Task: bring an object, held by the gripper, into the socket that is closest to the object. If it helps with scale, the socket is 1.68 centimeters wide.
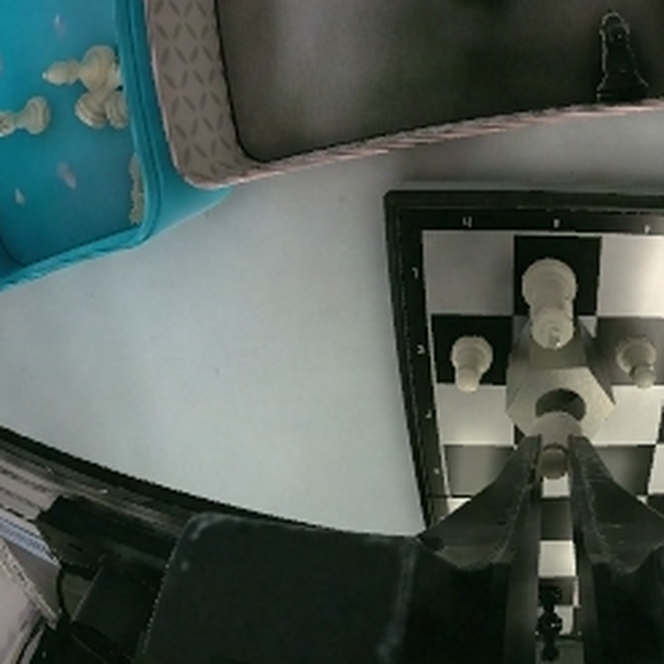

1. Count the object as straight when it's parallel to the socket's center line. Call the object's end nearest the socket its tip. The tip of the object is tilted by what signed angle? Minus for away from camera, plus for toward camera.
-16.5°
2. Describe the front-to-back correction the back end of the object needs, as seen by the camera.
Leaning away from the camera
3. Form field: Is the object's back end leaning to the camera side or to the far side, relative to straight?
The back end leans 16.5° to the camera side.
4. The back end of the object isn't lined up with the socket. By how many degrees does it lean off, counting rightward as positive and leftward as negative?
-4.4°
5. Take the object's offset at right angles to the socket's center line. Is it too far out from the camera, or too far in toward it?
Too far in toward the camera, 3.5 mm.
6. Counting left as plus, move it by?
-1.8 mm
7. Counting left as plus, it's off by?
1.8 mm
